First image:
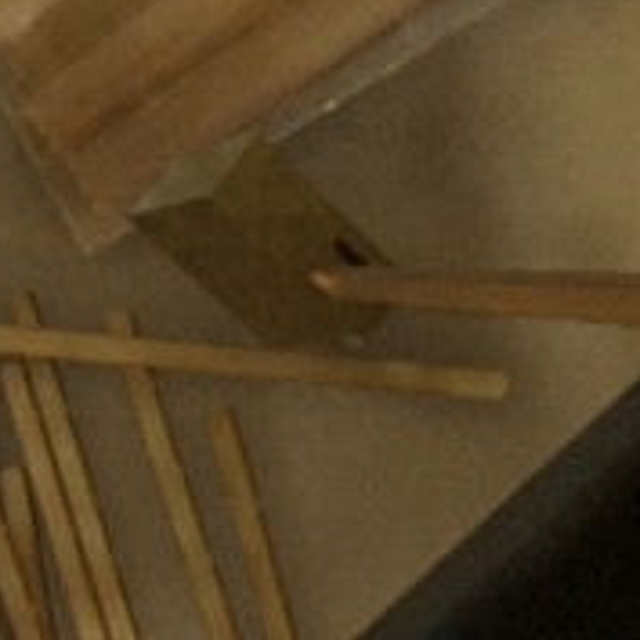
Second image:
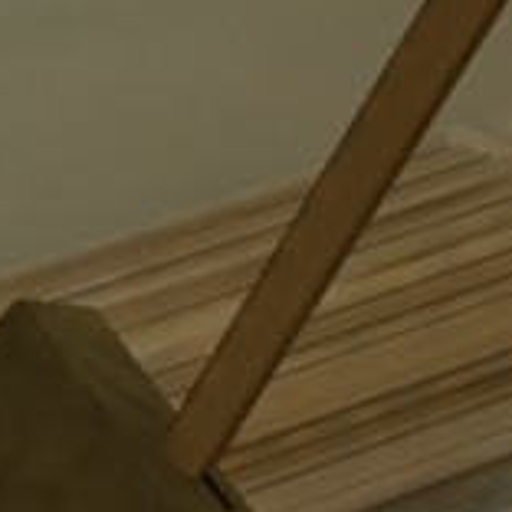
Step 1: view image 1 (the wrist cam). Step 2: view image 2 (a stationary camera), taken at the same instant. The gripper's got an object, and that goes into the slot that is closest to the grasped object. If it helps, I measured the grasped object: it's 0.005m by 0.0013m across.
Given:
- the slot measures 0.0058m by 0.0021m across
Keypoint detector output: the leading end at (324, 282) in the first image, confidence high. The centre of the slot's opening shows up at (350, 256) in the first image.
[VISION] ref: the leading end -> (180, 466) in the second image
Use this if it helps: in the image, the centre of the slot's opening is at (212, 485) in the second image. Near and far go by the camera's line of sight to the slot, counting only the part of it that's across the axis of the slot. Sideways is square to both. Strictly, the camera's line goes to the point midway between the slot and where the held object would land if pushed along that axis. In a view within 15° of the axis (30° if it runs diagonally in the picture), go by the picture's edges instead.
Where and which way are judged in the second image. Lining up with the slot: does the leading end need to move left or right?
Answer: Right
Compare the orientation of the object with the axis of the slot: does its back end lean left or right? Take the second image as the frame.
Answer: Left
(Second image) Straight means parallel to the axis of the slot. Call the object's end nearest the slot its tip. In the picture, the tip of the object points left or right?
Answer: right
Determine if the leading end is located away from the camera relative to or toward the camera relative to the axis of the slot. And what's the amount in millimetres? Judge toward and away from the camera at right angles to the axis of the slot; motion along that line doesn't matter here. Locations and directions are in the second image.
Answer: 5 mm toward
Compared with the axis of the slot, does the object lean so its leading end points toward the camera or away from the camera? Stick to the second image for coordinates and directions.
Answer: Away
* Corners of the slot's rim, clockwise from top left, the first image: (340, 236), (369, 264), (361, 276), (331, 248)
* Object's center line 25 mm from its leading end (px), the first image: (378, 285)
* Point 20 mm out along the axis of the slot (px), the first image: (426, 246)
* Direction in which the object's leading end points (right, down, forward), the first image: [-0.16, -0.04, 0.99]
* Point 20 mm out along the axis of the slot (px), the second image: (376, 314)
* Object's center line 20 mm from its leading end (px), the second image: (302, 267)
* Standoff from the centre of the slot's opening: 1 mm
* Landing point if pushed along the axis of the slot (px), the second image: (171, 475)
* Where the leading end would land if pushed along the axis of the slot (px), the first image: (320, 283)
